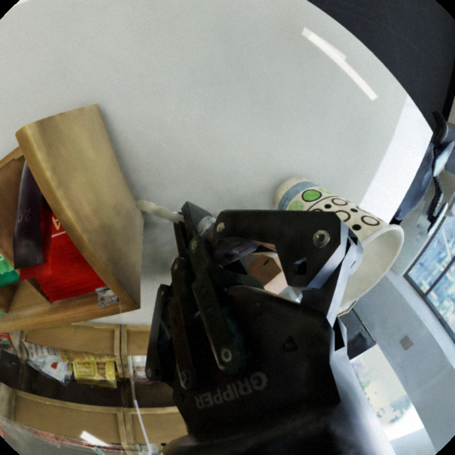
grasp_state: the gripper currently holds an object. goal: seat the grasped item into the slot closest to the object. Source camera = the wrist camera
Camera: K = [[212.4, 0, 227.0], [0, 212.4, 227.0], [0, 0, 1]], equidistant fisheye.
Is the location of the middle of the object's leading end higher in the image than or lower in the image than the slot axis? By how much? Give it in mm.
10 mm higher

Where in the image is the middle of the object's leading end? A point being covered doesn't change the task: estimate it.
[276, 255]

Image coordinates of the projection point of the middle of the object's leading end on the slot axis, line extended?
[265, 262]

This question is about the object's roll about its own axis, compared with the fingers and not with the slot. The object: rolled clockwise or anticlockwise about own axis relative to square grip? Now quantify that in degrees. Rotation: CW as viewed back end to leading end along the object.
Unclear from this view: somewhere between 23.0° clockwise and 21.0° anticlockwise. A closer look or another angle would help.

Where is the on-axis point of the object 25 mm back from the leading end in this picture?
[261, 250]

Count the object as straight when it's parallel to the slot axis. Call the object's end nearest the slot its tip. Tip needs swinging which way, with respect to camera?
Away from the camera.

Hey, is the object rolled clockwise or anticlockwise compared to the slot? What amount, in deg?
Hard to tell from this view: probably between 1.0° clockwise and 43.0° anticlockwise. I'd look again from closer, or from another side.

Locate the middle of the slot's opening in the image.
[266, 262]

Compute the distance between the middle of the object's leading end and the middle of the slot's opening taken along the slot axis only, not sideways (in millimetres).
1

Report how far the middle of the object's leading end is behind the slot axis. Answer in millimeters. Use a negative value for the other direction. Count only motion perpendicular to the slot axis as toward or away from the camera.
-10

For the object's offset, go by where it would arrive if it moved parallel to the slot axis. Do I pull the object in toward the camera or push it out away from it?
Push it out away from the camera, 10 mm.

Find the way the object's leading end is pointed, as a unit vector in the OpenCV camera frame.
[0.71, 0.30, 0.64]

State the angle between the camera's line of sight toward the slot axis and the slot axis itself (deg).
31.3

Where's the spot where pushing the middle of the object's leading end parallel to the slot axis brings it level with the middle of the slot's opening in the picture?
[277, 256]
